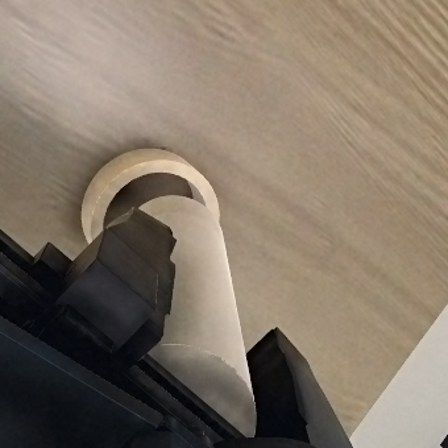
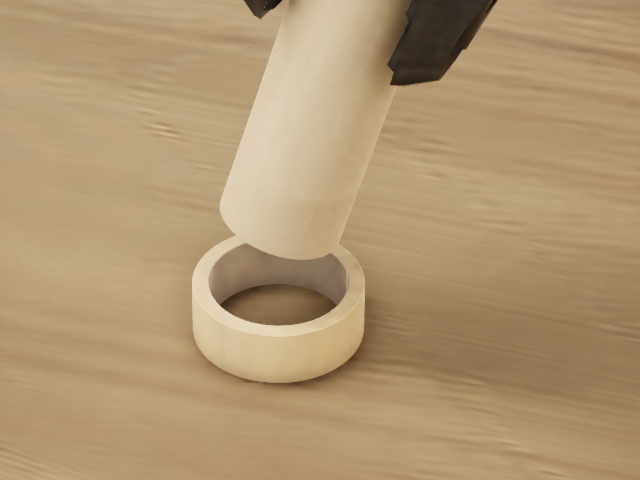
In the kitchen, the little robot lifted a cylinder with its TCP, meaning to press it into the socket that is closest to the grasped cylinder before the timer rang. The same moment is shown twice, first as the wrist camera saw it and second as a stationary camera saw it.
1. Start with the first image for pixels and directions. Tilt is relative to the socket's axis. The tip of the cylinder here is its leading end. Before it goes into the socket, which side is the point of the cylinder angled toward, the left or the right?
It's angled toward the right.

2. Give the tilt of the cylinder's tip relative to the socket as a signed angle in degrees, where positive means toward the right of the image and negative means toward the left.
+17°

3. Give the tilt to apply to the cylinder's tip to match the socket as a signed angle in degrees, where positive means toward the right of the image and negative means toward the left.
-17°

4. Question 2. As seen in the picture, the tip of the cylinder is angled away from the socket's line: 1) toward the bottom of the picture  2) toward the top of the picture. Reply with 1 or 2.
1
